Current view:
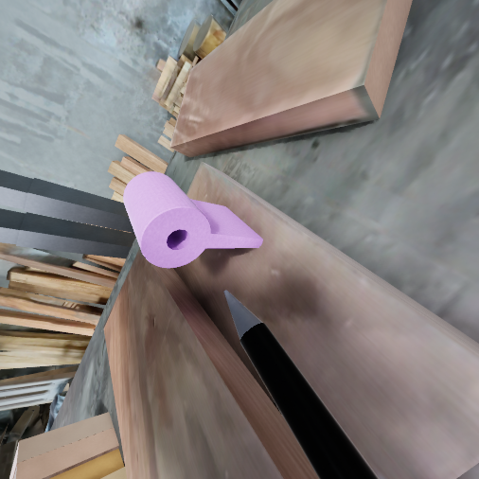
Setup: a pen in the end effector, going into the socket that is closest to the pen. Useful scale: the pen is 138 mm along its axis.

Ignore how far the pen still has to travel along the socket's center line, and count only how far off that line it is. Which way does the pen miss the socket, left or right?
right

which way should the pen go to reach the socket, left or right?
left

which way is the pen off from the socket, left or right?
right

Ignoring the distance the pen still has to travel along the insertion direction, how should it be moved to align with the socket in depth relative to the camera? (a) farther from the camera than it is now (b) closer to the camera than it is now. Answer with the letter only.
b

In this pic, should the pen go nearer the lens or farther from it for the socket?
Nearer

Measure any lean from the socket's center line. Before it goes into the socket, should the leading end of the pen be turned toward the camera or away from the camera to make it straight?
away

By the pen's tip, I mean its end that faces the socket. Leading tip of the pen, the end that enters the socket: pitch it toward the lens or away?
Away
